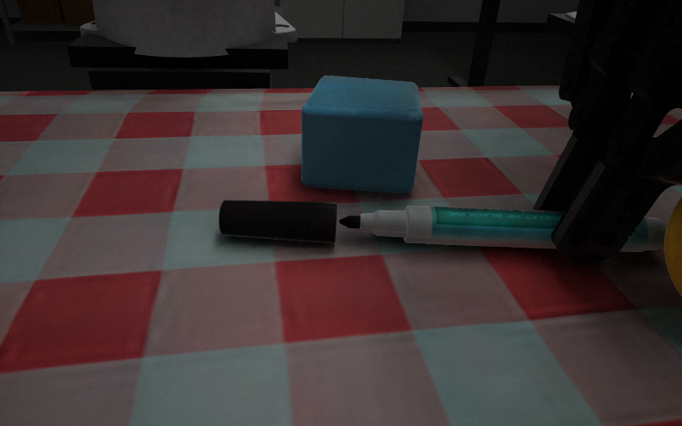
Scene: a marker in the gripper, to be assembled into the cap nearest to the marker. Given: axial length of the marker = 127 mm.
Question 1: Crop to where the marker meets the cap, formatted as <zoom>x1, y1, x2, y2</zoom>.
<zoom>300, 190, 400, 290</zoom>
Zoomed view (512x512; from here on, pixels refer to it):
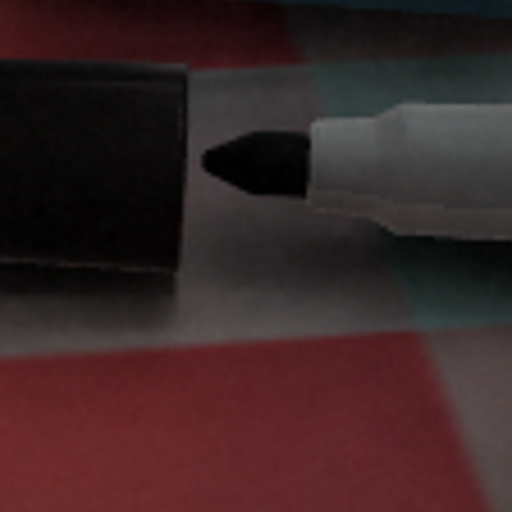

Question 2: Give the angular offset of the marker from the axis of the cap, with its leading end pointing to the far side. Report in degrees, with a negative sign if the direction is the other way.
-1

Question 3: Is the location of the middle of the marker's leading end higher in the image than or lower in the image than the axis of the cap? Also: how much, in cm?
Higher, 0.06 cm

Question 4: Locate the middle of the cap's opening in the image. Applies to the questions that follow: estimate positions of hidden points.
[185, 167]

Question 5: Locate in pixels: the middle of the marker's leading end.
[202, 160]

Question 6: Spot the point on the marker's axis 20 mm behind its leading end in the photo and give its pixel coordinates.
[461, 170]

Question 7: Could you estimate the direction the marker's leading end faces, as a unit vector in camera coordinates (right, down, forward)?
[-1.00, -0.04, -0.01]

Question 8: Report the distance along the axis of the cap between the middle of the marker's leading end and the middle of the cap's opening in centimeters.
0.13 cm

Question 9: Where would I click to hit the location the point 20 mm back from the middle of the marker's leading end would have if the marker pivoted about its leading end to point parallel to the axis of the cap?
[461, 173]

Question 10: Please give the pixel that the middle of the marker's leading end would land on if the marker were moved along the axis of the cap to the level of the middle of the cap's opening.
[185, 159]
